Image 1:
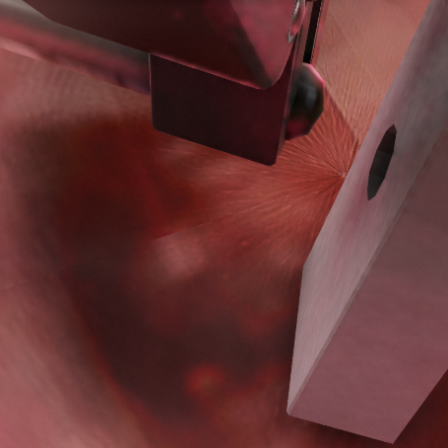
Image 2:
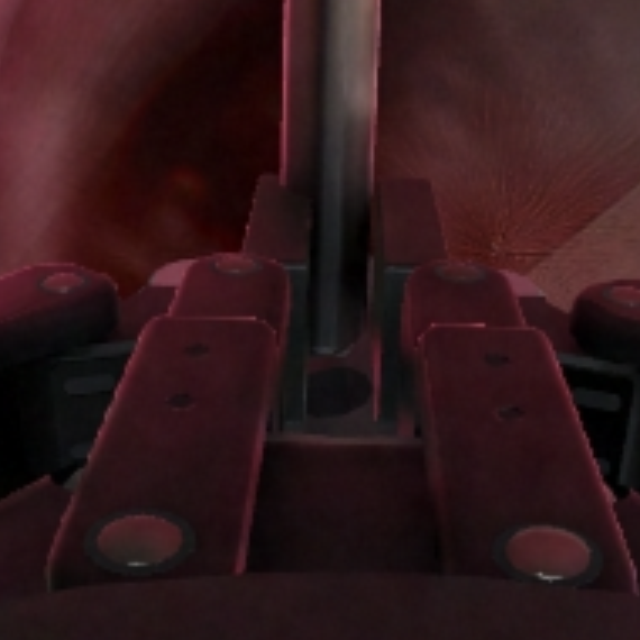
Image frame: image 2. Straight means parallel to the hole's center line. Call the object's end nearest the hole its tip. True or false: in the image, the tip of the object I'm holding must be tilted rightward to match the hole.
True
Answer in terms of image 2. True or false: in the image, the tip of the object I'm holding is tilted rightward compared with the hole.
False
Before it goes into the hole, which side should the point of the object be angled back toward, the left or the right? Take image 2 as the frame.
It should be angled back toward the right.
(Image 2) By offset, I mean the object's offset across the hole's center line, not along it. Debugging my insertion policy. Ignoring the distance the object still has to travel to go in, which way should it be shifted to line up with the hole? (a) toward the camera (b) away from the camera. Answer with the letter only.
b
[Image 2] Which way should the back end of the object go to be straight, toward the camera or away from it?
Toward the camera, by 9°.
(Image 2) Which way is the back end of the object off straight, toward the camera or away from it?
Away from the camera, by 9°.
